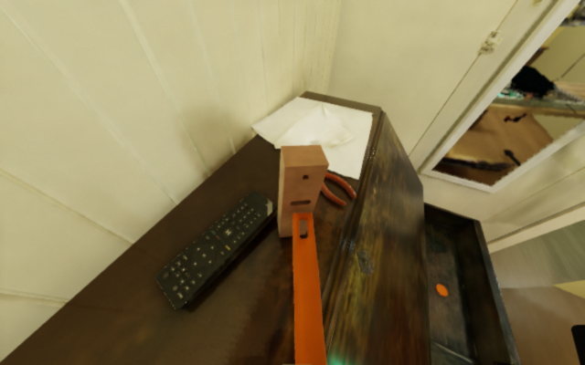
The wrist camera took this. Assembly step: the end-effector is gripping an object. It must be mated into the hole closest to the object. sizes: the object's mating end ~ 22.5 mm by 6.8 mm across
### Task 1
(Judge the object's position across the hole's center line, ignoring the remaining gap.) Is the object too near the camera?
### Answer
No

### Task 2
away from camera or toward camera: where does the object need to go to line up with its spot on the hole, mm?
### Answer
toward camera, 9.1 mm

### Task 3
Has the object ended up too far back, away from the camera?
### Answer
Yes

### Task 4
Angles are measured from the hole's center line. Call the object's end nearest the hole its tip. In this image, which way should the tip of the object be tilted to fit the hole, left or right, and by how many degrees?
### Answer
Left, 7 degrees

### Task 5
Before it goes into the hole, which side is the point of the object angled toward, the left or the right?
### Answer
It's angled toward the right.

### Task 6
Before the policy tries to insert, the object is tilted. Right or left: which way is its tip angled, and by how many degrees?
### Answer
Right, 7 degrees

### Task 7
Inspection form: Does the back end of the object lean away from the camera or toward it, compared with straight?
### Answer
The back end leans 7° toward the camera.
